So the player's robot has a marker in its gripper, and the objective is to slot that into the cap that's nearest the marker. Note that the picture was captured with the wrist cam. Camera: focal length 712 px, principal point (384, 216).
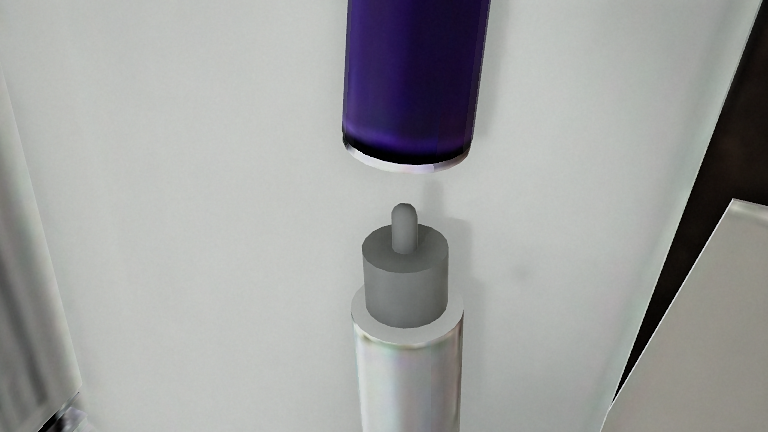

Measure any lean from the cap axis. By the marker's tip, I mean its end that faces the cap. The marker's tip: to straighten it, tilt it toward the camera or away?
Toward, by 1.9°.
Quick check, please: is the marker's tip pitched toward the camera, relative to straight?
No
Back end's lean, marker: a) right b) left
a
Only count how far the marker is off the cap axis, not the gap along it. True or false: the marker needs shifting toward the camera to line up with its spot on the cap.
False
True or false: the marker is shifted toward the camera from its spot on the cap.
True
